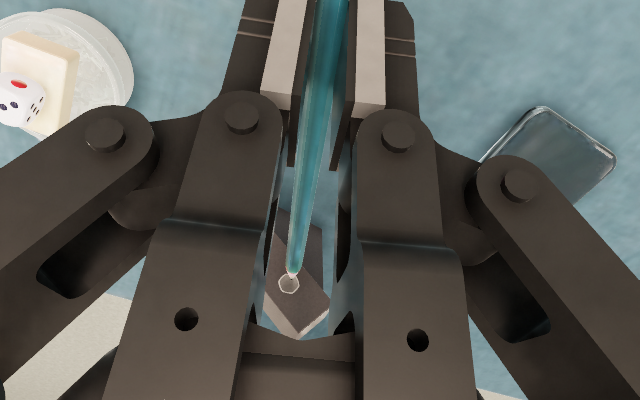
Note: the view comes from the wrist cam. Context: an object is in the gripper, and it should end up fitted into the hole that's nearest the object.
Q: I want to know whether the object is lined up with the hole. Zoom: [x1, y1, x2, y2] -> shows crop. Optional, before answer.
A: [250, 230, 350, 330]
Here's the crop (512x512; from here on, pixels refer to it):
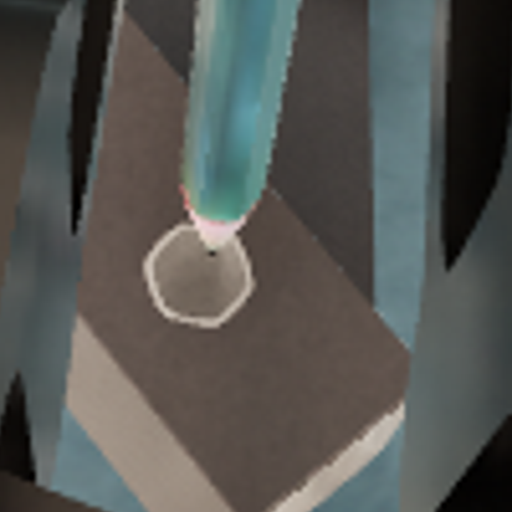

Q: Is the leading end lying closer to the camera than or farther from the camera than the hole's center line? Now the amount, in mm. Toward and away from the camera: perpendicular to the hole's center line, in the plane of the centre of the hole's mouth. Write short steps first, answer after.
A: Leading end at (212, 253), hole at (199, 274)
Gap along the axis ≈ 5.8 mm
Pushed straight in, it lands at (205, 273)
Its miss has a component of 2.6 px farther from the camera
Scale that way ≈ 9.97 px/mm
Offset = 2.6 / 9.97 = 0.3 mm
So: 0.3 mm farther

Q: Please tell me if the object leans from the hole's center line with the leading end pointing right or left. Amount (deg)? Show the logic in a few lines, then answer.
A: Leading end at (212, 253)
30 mm back along its center line: (232, 117)
If it were straight, that would be at (254, 132)
The difference has a component of 25.6 px left
At about 12.11 px/mm, that's 25.6 / 12.11 = 2.1 mm
Its back end leans asin(2.1 / 30) = 4° that way, so its leading end points right
So: 4 deg right
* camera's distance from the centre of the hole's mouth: 21.3 cm
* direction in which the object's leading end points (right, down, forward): [-0.11, 0.53, 0.84]
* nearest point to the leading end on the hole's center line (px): (205, 254)
